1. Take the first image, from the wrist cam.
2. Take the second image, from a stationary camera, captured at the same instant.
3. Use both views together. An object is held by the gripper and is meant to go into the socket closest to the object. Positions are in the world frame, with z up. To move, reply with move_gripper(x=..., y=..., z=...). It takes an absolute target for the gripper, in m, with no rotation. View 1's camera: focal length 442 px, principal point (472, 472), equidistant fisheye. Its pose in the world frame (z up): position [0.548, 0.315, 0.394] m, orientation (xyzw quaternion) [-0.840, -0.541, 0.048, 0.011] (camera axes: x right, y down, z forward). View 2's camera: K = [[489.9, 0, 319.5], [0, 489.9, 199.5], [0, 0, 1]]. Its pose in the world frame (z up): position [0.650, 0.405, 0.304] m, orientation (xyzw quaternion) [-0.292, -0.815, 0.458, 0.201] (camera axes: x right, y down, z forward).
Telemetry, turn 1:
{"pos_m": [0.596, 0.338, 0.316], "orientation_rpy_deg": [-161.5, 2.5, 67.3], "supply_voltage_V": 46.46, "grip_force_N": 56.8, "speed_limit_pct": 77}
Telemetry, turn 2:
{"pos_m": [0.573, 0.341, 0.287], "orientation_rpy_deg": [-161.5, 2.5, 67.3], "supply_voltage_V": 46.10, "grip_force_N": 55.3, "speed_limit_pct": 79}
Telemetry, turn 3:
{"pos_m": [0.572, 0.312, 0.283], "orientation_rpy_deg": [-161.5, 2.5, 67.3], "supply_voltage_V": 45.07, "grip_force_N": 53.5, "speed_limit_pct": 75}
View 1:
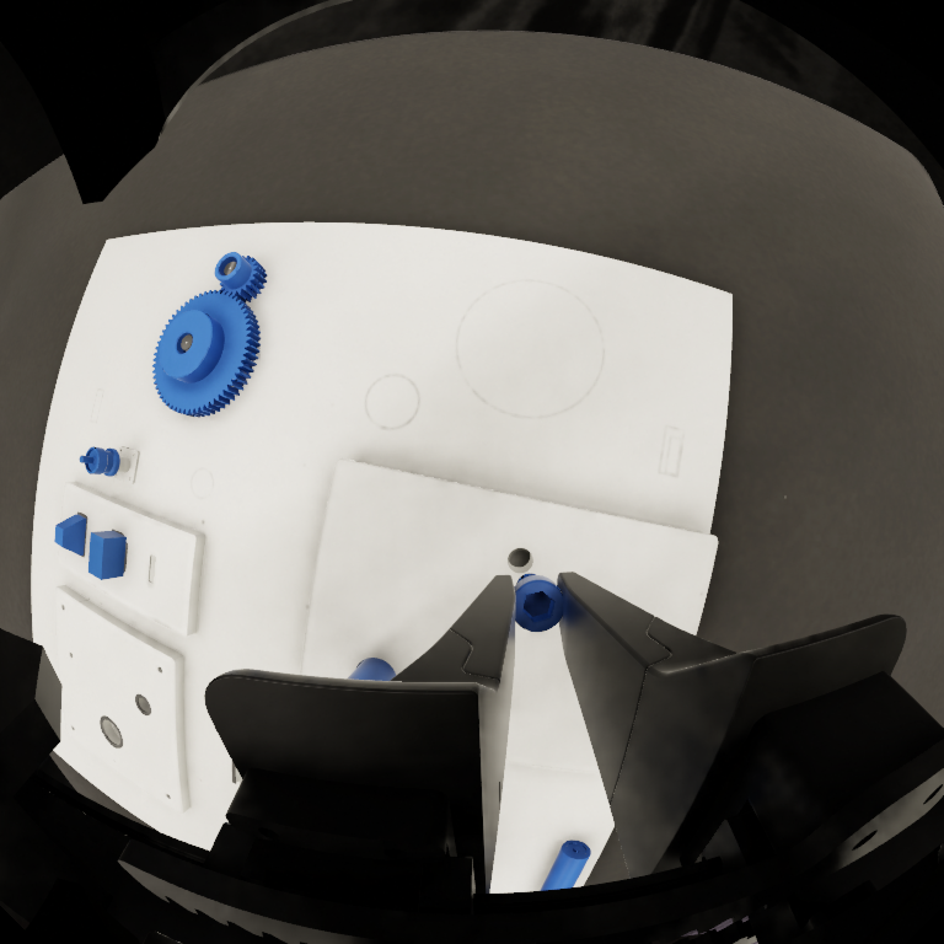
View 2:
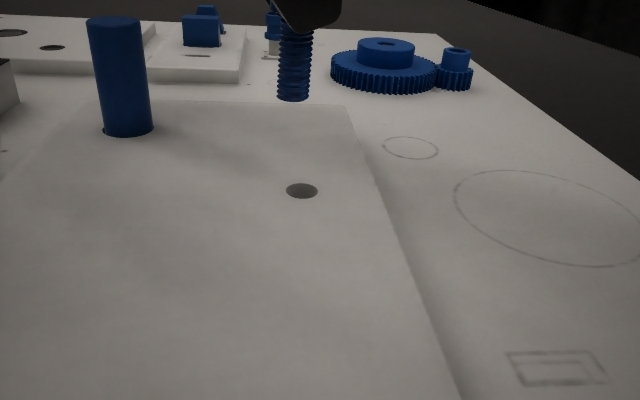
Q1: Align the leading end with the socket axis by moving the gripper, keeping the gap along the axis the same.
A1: move_gripper(x=0.568, y=0.312, z=0.283)
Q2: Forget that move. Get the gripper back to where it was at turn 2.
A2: move_gripper(x=0.573, y=0.341, z=0.287)
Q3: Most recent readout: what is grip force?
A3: 53.5 N
